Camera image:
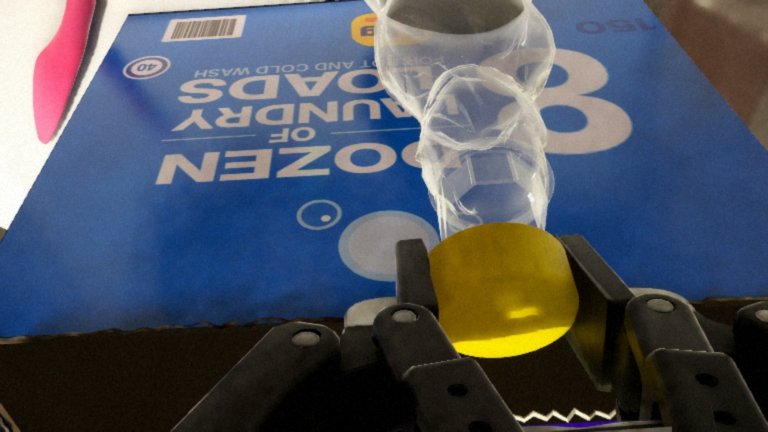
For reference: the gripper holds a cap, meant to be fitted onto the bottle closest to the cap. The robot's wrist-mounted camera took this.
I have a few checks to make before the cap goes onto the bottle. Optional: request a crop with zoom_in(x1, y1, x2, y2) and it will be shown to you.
zoom_in(320, 100, 570, 350)
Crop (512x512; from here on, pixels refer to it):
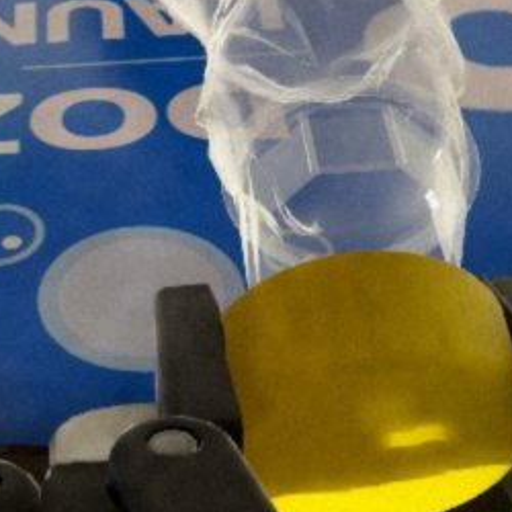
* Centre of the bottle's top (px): (355, 248)
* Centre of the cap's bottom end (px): (354, 345)
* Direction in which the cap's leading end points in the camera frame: [-0.06, -0.74, 0.67]
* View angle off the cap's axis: 53 degrees
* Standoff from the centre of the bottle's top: 20.6 mm
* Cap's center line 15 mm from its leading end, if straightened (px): (374, 441)
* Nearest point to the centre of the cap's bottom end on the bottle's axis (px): (381, 362)
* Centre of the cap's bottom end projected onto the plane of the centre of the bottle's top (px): (330, 231)
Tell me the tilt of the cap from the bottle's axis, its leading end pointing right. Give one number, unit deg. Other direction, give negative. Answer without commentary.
0
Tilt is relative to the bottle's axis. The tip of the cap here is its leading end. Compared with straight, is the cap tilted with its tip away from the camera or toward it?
It's tilted with its tip toward the camera.
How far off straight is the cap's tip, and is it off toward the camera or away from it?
7°, toward the camera
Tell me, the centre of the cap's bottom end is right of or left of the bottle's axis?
Left
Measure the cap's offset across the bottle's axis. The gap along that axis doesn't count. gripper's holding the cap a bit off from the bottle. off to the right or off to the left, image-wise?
to the left
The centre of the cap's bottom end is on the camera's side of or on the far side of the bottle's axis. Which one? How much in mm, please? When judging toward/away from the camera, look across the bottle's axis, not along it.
Camera's side, 3.8 mm
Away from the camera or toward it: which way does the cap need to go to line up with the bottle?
away
